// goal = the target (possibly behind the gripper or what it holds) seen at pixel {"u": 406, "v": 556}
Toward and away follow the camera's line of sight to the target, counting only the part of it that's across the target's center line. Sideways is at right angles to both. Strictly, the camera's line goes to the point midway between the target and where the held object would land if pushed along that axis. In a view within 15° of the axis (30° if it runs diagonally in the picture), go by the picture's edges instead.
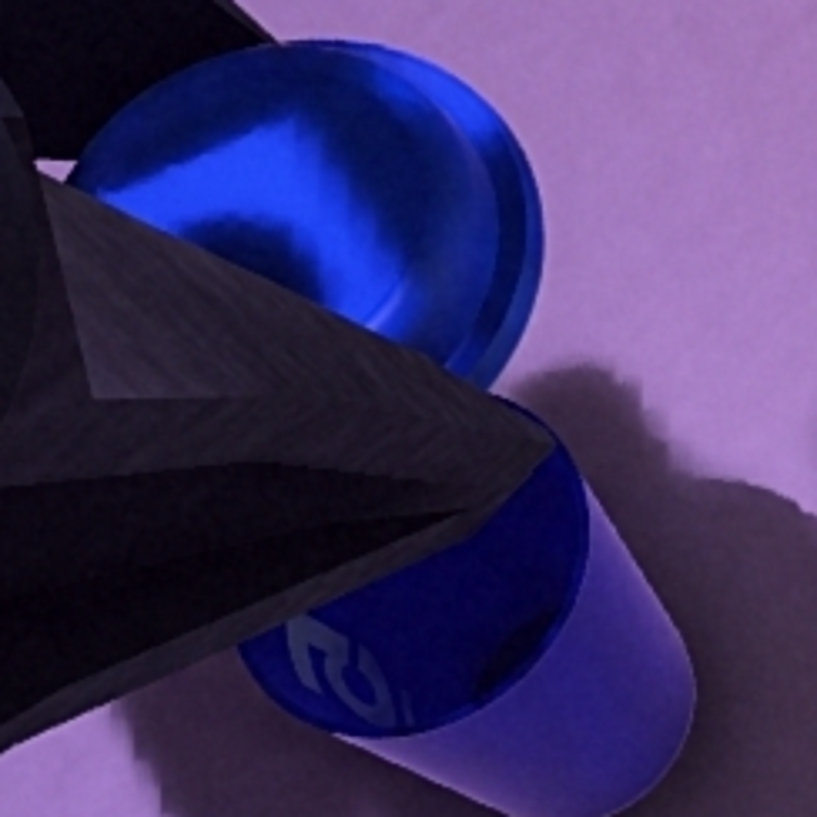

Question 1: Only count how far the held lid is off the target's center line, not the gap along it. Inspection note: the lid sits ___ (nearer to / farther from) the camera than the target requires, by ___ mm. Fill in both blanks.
Farther from, 10.9 mm
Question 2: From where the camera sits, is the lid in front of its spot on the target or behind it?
behind
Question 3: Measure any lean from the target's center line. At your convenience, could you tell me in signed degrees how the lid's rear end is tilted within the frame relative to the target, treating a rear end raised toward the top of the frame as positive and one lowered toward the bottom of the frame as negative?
+3°
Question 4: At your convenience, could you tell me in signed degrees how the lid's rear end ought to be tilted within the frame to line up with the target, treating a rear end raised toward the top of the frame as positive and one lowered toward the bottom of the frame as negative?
-3°
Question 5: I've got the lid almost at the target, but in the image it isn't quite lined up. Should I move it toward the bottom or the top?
bottom
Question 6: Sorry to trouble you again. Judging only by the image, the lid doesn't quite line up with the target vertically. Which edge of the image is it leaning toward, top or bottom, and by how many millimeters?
Top, 9.2 mm
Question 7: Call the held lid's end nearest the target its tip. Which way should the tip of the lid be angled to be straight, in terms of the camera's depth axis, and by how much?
Toward the camera, 4°
